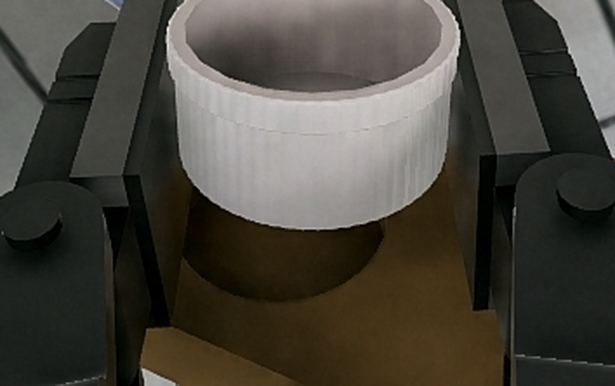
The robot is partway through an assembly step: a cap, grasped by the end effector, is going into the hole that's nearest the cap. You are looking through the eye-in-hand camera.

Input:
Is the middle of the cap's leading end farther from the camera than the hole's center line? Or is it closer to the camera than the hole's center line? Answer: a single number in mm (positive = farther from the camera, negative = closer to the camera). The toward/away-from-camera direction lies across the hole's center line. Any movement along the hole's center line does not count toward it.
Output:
-15
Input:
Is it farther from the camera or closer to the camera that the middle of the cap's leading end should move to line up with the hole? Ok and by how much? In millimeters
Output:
15 mm farther
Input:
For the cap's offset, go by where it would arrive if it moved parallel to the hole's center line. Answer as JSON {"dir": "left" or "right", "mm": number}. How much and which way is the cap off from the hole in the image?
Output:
{"dir": "right", "mm": 4}
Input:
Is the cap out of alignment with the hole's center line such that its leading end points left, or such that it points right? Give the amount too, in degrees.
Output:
0°
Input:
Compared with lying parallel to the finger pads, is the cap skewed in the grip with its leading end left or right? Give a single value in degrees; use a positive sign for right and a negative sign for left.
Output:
-4
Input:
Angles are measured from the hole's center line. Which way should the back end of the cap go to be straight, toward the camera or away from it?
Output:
Toward the camera, by 14°.
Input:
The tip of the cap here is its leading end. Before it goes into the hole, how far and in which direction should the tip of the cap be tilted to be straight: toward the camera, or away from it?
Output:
14° away from the camera
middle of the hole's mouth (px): (279,205)
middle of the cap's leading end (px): (313,148)
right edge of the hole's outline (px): (387,203)
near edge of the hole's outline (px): (279,302)
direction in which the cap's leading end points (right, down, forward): [-0.01, 0.91, 0.42]
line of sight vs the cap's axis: 55°
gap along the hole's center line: 29 mm
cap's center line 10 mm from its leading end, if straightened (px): (313,87)
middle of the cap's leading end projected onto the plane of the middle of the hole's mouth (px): (312,292)
